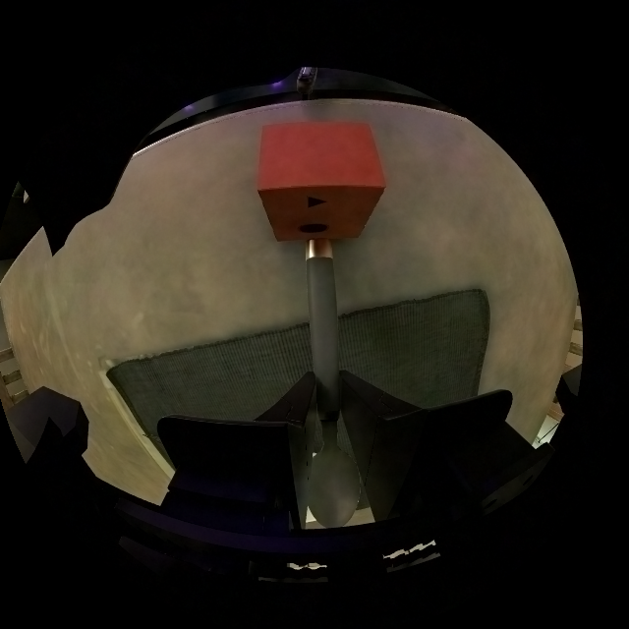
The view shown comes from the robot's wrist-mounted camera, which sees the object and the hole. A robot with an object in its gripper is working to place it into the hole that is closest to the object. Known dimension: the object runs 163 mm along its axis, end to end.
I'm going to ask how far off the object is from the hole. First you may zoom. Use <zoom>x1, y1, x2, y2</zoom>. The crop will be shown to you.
<zoom>230, 190, 380, 340</zoom>
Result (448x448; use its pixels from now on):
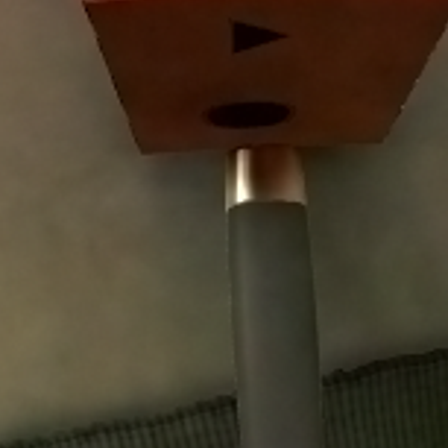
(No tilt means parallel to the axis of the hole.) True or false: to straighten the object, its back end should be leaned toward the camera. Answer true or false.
false
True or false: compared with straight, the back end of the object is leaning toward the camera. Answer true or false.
true
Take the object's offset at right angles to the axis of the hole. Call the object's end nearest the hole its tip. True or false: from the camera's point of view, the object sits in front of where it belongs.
True
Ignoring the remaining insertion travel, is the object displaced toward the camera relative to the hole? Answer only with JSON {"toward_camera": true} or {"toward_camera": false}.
{"toward_camera": true}
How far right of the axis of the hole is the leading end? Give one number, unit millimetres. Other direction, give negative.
2.2
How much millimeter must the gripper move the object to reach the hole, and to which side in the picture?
2.2 mm to the left
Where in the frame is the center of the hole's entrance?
[248, 115]
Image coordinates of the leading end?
[262, 153]
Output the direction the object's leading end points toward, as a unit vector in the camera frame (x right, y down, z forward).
[-0.05, -0.98, 0.20]
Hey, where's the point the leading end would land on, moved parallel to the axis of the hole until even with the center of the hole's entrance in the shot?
[259, 106]
